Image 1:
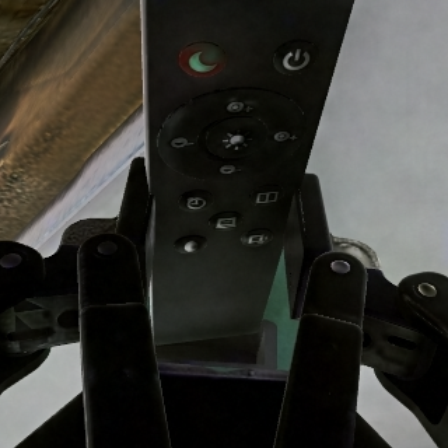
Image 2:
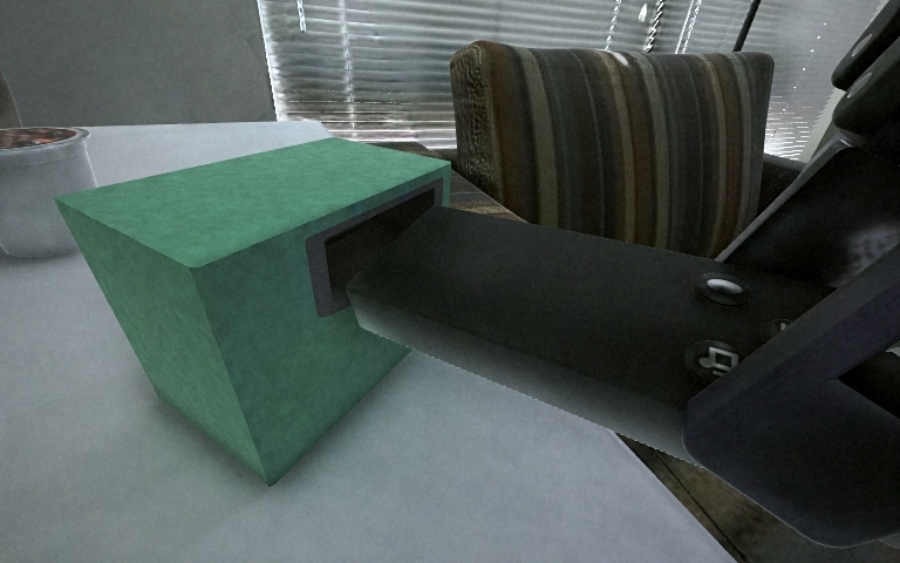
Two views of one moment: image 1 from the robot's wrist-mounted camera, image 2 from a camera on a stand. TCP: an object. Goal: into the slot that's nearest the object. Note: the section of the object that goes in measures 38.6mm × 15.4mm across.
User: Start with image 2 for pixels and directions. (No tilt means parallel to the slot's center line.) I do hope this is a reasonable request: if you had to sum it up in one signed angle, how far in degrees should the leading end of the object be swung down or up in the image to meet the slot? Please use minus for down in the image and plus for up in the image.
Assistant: +2.7°

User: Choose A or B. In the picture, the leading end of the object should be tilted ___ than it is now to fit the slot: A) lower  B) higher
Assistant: B

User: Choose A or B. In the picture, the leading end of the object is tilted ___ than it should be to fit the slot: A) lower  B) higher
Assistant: A

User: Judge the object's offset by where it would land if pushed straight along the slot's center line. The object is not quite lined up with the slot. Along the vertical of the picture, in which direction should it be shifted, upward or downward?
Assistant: Upward

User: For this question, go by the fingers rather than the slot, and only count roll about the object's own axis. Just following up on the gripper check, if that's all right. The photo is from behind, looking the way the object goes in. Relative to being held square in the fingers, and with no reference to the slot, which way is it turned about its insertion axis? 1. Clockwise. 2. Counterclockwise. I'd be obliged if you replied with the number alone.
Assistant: 2

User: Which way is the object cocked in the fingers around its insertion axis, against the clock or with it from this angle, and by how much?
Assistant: Against the clock, 11.6°

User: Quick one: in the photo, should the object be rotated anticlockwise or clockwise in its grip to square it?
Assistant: It should be rotated clockwise in its grip.

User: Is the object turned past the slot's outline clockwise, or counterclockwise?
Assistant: counterclockwise

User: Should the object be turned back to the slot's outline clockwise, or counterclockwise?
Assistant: clockwise

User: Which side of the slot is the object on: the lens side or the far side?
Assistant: the far side

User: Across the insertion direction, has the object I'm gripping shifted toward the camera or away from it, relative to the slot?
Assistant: It has shifted away from the camera.
